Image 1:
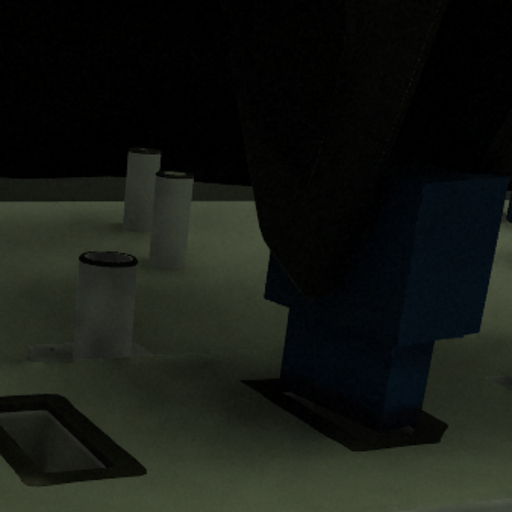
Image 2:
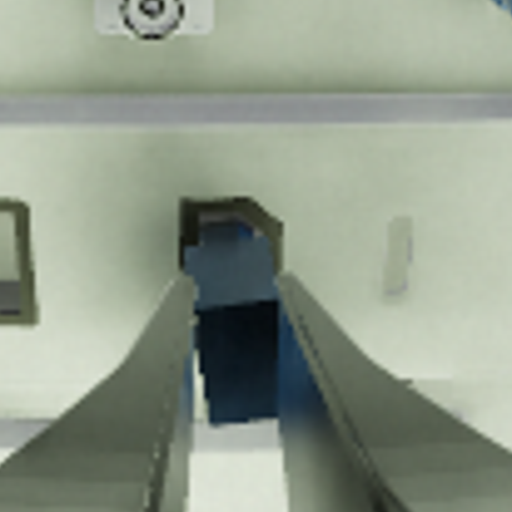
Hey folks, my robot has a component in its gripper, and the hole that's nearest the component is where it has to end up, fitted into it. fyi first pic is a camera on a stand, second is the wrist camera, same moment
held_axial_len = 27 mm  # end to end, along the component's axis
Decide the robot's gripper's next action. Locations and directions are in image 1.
It's lined up and straight, so guide it straight in.
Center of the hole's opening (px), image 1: (351, 408)
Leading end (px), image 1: (352, 403)
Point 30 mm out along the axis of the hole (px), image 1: (393, 137)
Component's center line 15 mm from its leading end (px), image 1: (372, 274)
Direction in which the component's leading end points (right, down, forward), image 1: [-0.05, 0.93, 0.37]
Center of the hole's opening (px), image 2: (230, 263)
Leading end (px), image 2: (232, 263)
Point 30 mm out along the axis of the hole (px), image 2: (242, 379)
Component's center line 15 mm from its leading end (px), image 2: (236, 317)
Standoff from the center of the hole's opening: 0.5 mm
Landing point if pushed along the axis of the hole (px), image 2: (231, 262)
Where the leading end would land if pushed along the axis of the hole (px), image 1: (352, 407)
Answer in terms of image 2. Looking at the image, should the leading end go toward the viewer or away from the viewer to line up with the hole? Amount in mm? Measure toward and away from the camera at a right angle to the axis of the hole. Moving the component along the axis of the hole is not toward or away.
Away, 0.2 mm
